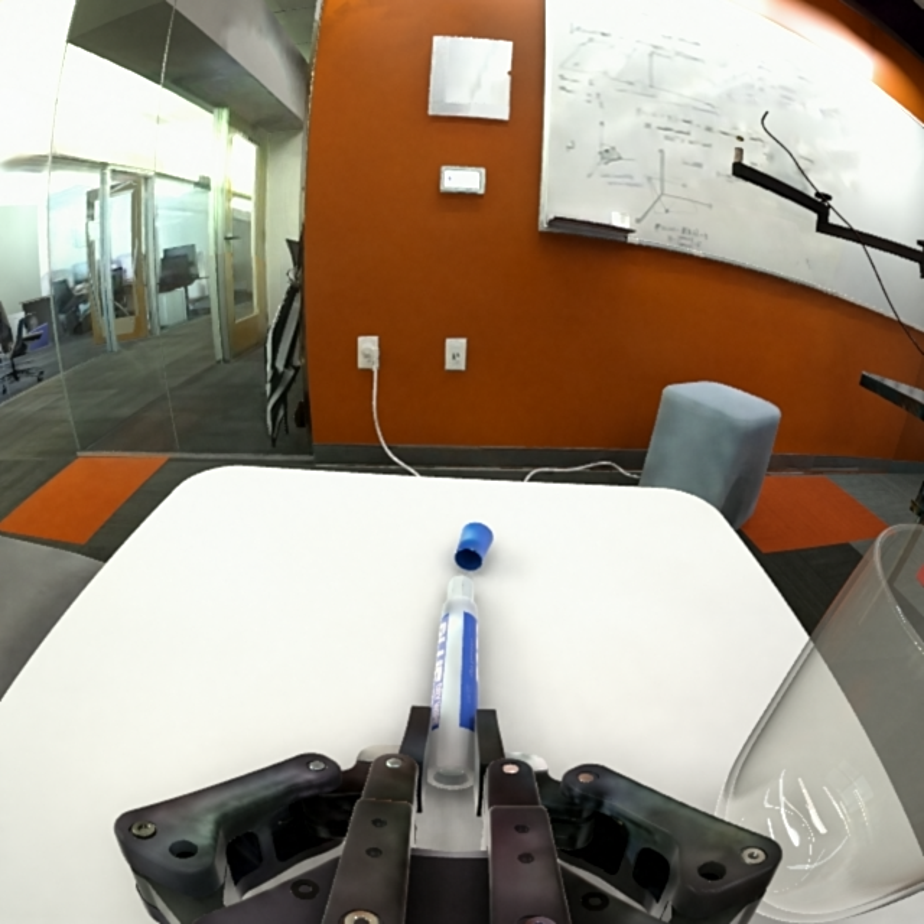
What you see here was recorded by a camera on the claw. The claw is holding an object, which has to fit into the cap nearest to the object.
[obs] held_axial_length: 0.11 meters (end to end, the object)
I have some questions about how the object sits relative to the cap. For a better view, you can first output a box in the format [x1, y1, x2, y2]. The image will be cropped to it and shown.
[400, 520, 550, 670]
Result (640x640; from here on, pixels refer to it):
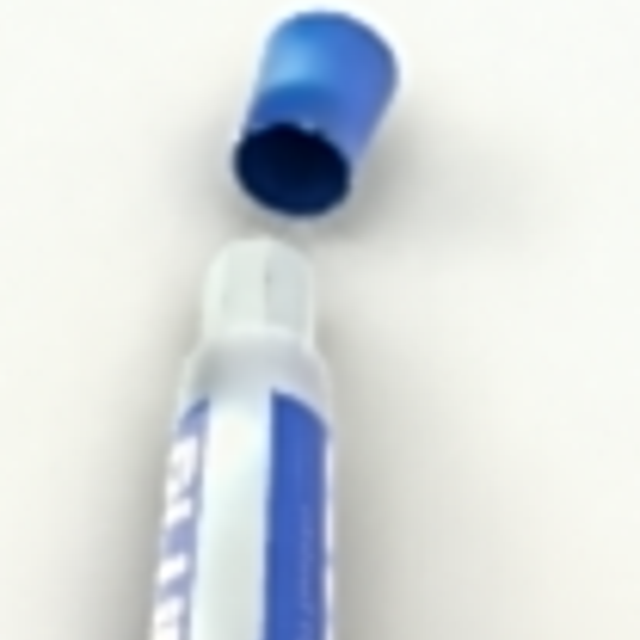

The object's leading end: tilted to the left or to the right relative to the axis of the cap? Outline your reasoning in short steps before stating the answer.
Leading end at [260, 279]
50 mm back along its center line: [245, 573]
If it were straight, that would be at [142, 586]
The difference has a component of 89.8 px to the right
At about 10.08 px/mm, that's 89.8 / 10.08 = 8.9 mm
Its tail end leans asin(8.9 / 50) = 10° that way, so its leading end points to the left
So: Left

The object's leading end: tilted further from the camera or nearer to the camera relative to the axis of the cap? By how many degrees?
Further, 7°

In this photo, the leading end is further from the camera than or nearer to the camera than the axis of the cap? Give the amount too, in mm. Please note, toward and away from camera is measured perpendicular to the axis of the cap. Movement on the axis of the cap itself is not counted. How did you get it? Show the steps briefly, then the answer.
Leading end at [260, 279], cap at [291, 169]
Gap along the axis ≈ 17.1 mm
Pushed straight in, it lands at [292, 194]
Its miss has a component of 22.4 px further from the camera
Scale that way ≈ 6.1 px/mm
Offset = 22.4 / 6.1 = 3.7 mm
So: Further, 3.7 mm

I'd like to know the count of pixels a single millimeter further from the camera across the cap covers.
6.2

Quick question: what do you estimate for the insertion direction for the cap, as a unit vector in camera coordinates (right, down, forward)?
[0.23, -0.41, 0.88]

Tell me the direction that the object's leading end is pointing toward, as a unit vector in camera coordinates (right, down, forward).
[0.03, -0.36, 0.93]

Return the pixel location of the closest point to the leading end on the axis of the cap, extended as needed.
[259, 254]
